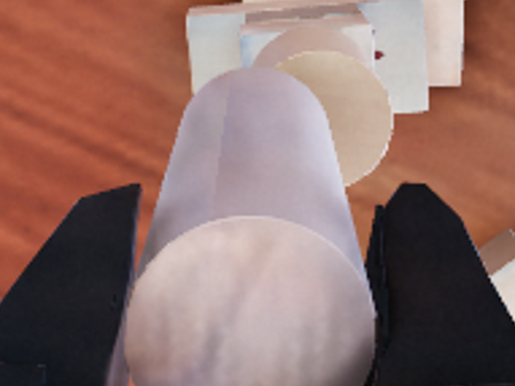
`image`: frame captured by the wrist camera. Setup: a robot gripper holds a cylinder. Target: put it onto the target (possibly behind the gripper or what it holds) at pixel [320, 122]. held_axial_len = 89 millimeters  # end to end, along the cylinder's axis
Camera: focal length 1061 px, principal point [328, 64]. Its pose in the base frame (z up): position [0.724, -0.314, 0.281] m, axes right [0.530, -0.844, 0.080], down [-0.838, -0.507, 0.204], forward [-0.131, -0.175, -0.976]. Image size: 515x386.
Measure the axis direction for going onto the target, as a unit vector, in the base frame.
[0.00, 0.00, -1.00]
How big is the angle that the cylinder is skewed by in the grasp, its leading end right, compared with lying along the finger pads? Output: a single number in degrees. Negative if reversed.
+1
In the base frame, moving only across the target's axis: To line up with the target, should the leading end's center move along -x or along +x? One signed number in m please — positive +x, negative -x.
+0.009
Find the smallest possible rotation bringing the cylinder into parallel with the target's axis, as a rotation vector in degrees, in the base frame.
[1, 0, 0]
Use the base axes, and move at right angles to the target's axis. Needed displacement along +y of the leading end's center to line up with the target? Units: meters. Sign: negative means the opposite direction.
-0.010
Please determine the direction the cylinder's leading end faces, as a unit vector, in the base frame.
[0.00, -0.02, -1.00]
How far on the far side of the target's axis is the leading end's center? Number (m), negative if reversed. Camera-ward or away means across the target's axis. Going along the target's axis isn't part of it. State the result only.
0.000
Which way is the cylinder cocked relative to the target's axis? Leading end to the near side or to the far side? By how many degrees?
far side, 1°
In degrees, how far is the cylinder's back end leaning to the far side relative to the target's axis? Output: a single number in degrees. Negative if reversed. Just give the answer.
-1
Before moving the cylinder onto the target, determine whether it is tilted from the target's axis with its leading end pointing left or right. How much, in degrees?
right, 1°
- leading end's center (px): [254, 139]
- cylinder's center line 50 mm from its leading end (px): [252, 225]
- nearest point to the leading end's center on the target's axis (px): [322, 126]
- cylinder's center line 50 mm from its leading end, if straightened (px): [258, 229]
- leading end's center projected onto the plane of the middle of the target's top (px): [254, 135]
